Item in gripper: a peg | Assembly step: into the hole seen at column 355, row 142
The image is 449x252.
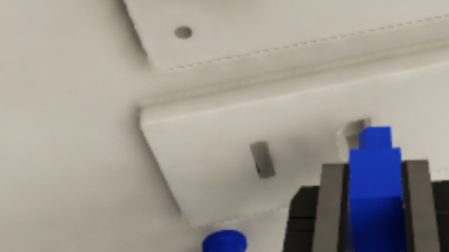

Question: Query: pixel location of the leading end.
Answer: (376, 150)
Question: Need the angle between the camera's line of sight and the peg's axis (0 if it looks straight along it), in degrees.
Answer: 45°
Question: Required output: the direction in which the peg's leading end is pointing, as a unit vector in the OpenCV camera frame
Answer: [-0.04, -0.70, 0.71]
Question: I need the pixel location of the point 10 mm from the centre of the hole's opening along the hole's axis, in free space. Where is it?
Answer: (363, 169)
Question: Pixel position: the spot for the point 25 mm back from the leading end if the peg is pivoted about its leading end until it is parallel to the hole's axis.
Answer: (402, 229)
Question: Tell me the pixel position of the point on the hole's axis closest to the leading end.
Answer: (369, 188)
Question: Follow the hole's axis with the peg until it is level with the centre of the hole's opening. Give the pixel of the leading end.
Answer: (361, 103)
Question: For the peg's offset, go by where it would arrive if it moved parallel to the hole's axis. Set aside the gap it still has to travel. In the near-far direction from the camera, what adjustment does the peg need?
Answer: Move it farther from the camera.
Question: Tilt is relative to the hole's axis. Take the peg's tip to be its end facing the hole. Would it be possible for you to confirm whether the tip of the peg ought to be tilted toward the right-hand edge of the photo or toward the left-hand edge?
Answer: It ought to be tilted toward the left-hand edge.
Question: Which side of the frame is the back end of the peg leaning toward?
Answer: Left
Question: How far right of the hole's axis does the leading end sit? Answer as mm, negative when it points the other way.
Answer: 5
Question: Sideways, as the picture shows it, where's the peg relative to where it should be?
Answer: Too far right
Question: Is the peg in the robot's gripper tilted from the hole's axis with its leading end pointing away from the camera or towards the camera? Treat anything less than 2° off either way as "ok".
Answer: Away
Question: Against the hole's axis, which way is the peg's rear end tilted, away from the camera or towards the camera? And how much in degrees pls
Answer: Towards, 8°
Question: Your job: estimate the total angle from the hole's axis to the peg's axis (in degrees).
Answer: 15°
